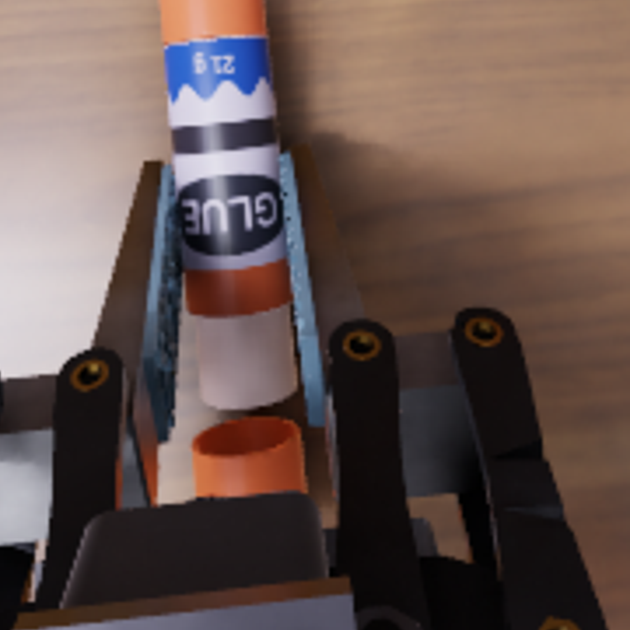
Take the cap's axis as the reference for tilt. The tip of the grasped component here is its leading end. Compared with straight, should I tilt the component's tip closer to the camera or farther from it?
Closer to the camera.
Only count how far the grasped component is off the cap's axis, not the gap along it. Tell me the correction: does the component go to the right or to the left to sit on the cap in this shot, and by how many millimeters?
To the left, 2 millimeters
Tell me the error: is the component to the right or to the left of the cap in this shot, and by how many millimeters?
To the right, 2 millimeters
